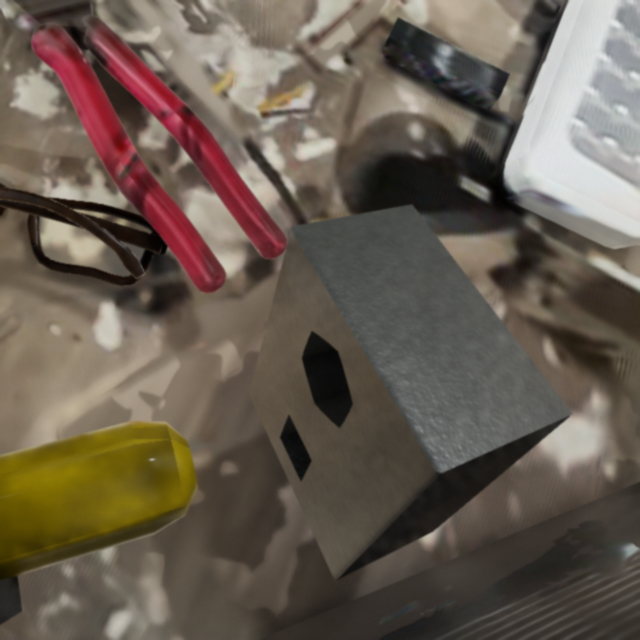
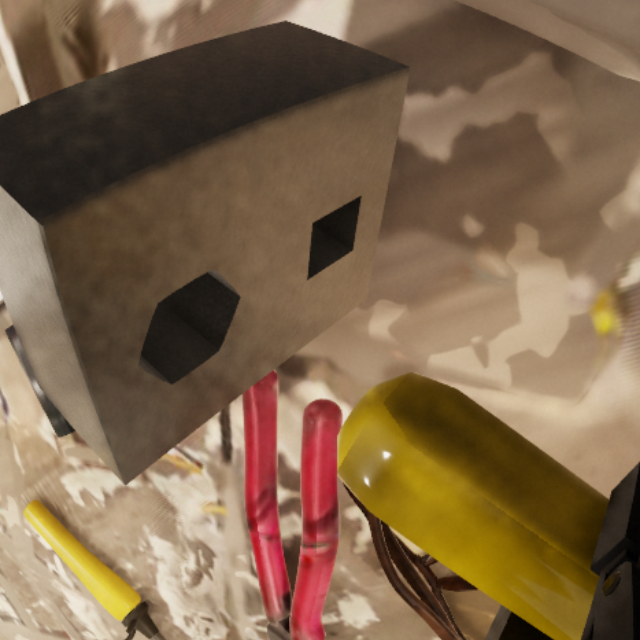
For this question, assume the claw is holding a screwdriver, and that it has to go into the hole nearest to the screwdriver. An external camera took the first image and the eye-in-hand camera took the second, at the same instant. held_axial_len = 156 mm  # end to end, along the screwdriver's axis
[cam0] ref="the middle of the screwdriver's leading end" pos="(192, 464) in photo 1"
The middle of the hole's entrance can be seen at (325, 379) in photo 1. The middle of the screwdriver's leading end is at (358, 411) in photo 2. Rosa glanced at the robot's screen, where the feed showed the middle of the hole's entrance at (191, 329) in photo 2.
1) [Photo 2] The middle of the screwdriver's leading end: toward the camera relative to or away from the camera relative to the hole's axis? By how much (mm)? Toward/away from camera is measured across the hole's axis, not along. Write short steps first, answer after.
Photo 2: leading end at (358, 411), hole at (191, 329)
Photo 1: leading end at (192, 464), hole at (325, 379)
Let g be the gap along the axis, d the offset away from photo 2's camera, and s the offset downward in photo 2
s ≈ -7.2 mm
In photo 2 it looks 30.2 mm out along the axis: 0.82 g + 0.57 d + 0.02 s = 30.2
In photo 1 it looks 9.7 mm across the axis (down is positive): -0.57 d - 0.82 s = 9.7
Solving: g = 41.6 mm, d = -6.7 mm
So: toward, 6.7 mm
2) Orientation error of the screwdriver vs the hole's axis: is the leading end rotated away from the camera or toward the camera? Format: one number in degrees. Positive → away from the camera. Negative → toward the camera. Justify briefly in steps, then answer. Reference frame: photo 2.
If it were straight, the screwdriver would be seen about 73° from end-on
It's seen about 81° from end-on
Its back end leans 81 - 73 = 8° away from the camera, so its leading end points toward the camera
So: -8
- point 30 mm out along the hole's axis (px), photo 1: (224, 412)
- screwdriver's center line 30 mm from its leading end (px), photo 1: (60, 499)
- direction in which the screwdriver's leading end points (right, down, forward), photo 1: [0.93, -0.19, 0.31]
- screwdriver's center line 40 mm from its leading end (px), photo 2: (549, 550)
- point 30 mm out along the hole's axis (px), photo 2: (295, 413)
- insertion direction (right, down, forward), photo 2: [-0.77, -0.55, 0.32]
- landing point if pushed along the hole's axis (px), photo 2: (198, 289)
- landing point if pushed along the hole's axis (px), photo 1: (338, 412)
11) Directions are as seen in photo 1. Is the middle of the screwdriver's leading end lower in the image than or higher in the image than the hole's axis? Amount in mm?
lower, 9.7 mm
